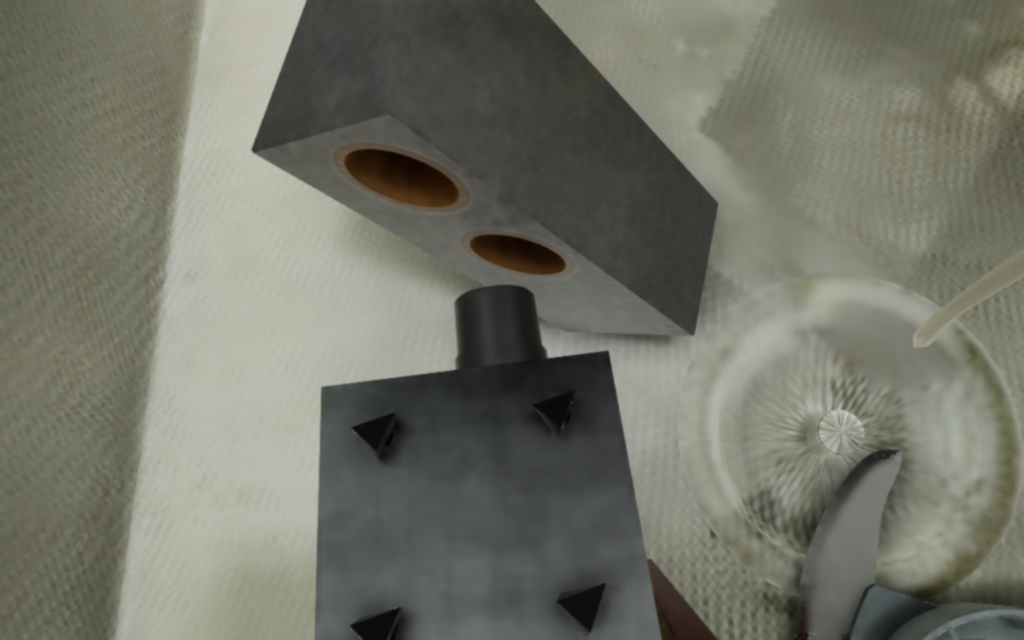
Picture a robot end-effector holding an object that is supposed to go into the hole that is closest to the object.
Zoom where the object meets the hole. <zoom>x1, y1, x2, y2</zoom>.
<zoom>340, 160, 600, 420</zoom>
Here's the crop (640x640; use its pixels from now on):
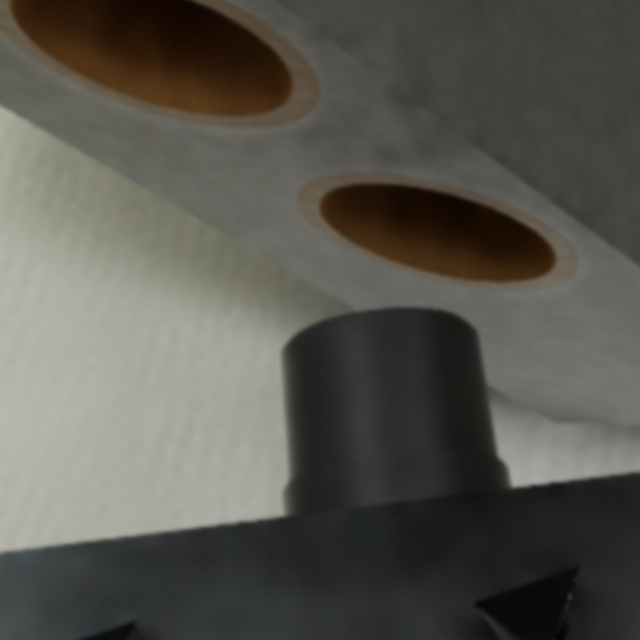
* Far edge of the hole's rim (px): (426, 271)
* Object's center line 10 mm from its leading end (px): (390, 448)
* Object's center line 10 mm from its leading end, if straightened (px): (349, 446)
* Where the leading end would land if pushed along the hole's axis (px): (409, 212)
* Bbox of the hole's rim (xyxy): [319, 183, 555, 281]

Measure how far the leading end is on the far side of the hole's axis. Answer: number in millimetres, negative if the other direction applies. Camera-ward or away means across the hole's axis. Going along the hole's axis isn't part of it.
-4.0

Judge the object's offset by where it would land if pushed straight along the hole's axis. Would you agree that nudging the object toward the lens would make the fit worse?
Yes
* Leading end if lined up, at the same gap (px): (406, 356)
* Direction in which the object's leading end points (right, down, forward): [-0.12, -0.96, 0.25]
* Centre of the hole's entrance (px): (437, 235)
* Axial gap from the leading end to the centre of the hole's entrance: 11.7 mm

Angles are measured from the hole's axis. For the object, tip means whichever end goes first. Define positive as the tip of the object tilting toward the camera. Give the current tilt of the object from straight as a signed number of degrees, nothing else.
-2.1

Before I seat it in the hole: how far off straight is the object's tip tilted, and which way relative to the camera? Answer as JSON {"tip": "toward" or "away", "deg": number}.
{"tip": "away", "deg": 2.1}
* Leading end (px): (377, 336)
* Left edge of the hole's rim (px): (319, 205)
